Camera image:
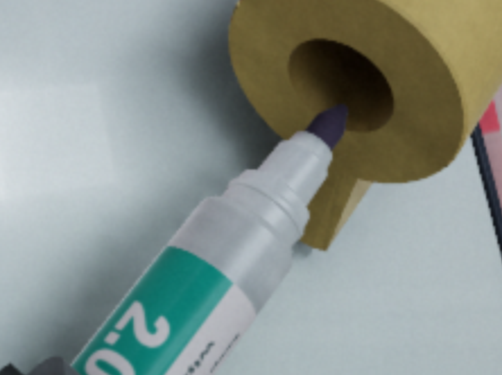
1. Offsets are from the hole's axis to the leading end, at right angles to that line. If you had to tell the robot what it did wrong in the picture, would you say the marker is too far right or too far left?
I'd say it's too far right.
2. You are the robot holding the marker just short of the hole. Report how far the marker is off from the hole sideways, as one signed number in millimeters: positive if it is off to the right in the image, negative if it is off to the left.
+2.4 mm
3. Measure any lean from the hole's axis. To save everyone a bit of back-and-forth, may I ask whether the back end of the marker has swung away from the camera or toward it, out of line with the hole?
Away
